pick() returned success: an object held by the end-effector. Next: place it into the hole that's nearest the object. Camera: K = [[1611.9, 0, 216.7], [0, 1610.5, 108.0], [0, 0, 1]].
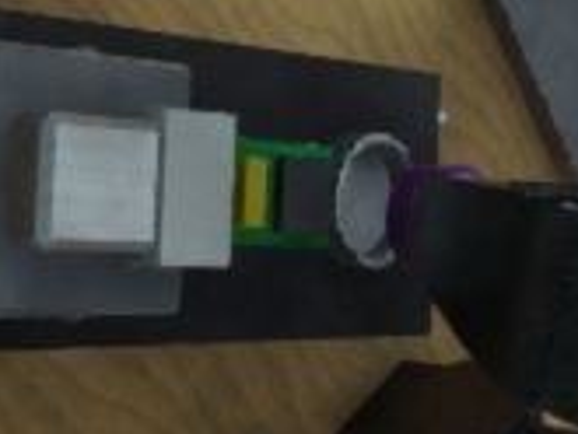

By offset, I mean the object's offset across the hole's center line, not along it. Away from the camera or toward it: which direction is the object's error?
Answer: Away from the camera.
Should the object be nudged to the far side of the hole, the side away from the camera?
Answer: No
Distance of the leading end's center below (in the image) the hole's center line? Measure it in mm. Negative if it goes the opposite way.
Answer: 3
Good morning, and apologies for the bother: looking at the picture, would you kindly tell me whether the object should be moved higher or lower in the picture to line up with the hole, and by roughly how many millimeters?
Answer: Higher, by 3 mm
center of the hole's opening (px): (379, 200)
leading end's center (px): (417, 218)
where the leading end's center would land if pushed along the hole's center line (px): (385, 217)
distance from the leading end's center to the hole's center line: 3 mm
